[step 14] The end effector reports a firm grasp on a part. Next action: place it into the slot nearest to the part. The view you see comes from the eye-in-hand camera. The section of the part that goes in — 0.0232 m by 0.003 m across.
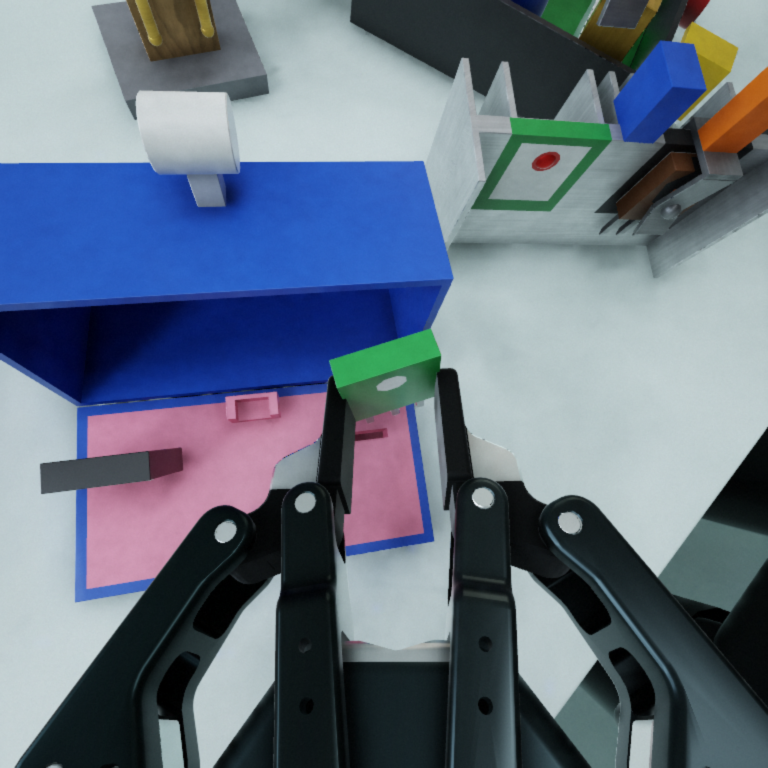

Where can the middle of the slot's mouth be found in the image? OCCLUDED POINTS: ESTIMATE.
(359, 435)
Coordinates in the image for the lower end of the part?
(395, 413)
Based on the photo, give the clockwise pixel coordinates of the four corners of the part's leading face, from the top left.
(368, 420), (420, 403), (422, 407), (369, 424)
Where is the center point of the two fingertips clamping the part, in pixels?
(393, 387)
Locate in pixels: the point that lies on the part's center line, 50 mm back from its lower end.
(385, 363)
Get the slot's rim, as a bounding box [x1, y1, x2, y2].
[330, 428, 387, 443]
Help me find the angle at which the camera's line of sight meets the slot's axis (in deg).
8°
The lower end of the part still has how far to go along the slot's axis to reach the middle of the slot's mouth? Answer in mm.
Can't tell exactly from nearly end-on: roughly 4 to 23 mm. A side view would settle it.
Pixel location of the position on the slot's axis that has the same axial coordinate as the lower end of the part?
(364, 430)
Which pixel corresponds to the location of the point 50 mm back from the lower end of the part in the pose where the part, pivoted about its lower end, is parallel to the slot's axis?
(427, 386)
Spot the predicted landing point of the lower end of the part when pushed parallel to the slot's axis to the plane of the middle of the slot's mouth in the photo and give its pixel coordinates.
(387, 420)
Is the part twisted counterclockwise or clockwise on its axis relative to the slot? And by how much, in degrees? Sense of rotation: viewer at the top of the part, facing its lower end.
Counterclockwise, 9°
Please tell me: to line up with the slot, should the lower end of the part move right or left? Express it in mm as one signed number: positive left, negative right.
12.3
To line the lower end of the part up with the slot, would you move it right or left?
Left
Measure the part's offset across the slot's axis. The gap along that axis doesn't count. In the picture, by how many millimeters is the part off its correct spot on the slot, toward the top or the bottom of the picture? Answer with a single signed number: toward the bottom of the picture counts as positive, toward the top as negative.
-6.9 mm
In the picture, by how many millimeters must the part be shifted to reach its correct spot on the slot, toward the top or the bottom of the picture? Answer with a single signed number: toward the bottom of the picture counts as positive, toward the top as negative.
+6.9 mm
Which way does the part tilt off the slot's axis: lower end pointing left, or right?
Right
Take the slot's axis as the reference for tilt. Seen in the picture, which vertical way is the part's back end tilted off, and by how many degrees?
Up, 8°
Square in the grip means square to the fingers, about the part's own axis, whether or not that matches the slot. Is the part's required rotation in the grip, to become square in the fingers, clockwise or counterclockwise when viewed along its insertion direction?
Clockwise
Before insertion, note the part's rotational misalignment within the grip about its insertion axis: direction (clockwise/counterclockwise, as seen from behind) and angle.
Counterclockwise, 16°
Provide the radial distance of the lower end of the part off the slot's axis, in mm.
14.1 mm
